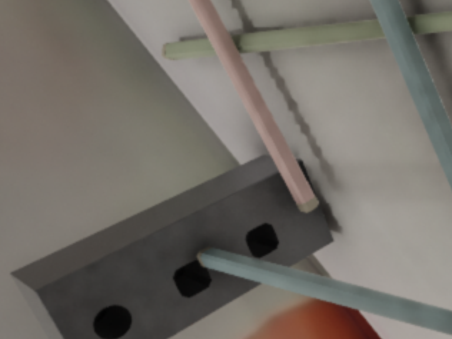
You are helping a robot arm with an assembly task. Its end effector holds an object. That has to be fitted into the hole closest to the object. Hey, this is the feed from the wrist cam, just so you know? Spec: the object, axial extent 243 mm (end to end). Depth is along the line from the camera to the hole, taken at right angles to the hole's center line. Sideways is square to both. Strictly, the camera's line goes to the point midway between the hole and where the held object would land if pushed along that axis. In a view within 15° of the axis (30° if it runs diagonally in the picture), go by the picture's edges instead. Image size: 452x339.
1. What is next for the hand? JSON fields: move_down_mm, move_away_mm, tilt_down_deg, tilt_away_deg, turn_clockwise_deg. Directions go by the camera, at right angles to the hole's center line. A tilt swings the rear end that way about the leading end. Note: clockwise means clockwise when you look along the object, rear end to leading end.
{"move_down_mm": 9.6, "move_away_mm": -0.5, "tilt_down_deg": 2, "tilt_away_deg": 4, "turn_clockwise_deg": 0}
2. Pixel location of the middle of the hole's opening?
(192, 278)
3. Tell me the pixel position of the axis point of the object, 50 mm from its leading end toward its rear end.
(261, 271)
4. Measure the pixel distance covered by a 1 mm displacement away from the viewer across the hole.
2.5
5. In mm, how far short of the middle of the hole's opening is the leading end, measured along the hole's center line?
1.0 mm
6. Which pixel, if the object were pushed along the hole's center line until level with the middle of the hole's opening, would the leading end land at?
(205, 256)
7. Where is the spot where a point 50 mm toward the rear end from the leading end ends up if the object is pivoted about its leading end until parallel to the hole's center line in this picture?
(268, 279)
